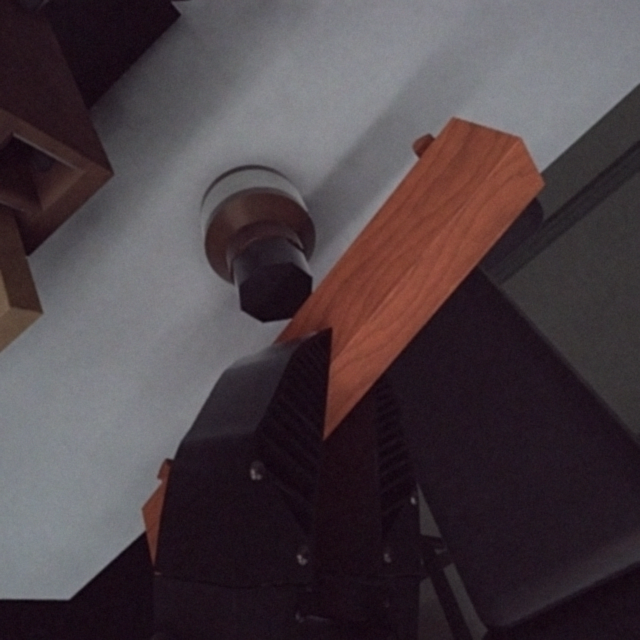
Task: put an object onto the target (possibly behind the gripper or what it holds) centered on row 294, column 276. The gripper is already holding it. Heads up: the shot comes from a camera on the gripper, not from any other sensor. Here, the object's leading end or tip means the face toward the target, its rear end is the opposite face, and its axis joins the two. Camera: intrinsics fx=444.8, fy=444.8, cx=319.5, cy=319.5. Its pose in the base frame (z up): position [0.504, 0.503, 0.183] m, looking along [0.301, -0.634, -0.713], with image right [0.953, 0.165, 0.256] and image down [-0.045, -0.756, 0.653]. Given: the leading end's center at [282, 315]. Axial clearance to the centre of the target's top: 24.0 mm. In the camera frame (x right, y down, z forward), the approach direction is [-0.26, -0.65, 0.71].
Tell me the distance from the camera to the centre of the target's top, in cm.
18.1 cm

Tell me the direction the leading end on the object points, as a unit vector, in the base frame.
[-0.20, -0.12, -0.97]

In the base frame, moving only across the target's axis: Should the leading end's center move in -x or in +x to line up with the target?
+x

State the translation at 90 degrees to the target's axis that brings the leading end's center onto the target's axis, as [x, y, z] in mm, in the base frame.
[3.5, -9.3, 0.0]

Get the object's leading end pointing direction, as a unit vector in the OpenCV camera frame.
[-0.46, -0.53, 0.71]

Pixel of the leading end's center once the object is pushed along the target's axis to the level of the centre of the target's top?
[270, 275]

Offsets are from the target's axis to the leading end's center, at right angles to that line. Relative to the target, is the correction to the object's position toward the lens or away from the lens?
Away from the lens

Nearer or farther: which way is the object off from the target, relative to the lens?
Nearer

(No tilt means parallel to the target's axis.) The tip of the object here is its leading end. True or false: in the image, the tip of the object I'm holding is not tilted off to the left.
False

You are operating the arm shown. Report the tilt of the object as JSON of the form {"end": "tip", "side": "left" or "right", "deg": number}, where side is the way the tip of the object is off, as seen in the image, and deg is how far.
{"end": "tip", "side": "left", "deg": 13}

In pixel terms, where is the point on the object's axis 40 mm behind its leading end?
[338, 388]

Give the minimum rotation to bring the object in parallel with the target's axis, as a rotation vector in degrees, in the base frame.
[7, -12, 0]

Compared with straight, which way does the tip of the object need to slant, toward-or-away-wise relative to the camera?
Toward the camera

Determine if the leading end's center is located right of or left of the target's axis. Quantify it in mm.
Left, 0.2 mm
